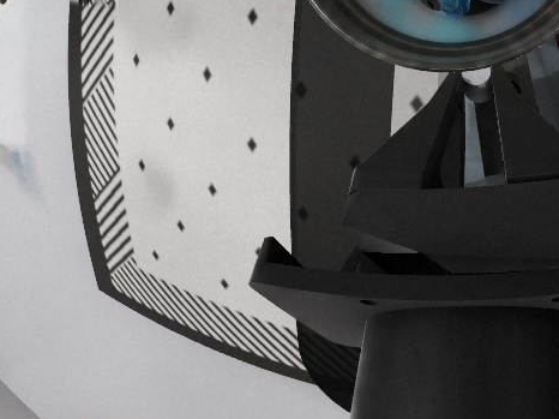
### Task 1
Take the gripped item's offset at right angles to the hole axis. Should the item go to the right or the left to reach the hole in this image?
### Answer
The right
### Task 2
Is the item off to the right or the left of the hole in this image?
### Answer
The left
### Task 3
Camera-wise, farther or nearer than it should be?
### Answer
Nearer
